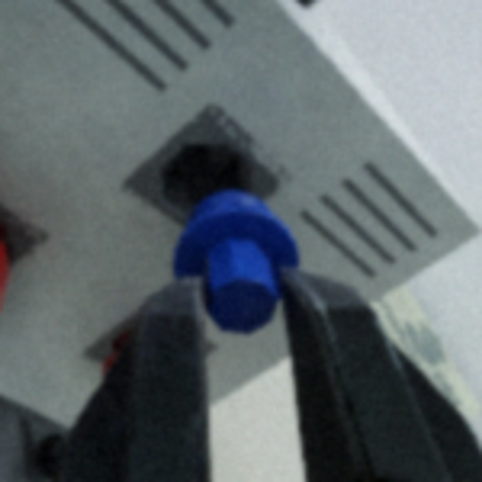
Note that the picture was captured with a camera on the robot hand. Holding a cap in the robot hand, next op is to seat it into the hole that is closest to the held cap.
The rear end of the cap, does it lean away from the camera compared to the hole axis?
No

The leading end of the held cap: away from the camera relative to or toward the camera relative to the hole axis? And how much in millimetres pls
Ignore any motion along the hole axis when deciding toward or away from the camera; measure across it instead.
Away, 3 mm

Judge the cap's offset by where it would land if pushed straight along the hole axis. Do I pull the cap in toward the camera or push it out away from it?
Pull it in toward the camera, 3 mm.
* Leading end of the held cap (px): (229, 226)
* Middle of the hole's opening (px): (204, 182)
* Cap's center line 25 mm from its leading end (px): (240, 296)
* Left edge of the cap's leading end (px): (188, 232)
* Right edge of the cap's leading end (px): (271, 219)
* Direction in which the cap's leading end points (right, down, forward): [-0.02, -0.45, 0.89]
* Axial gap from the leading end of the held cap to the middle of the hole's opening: 13 mm
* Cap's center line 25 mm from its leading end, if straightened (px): (245, 315)
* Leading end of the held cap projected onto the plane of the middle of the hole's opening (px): (223, 189)
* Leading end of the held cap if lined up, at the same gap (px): (209, 219)
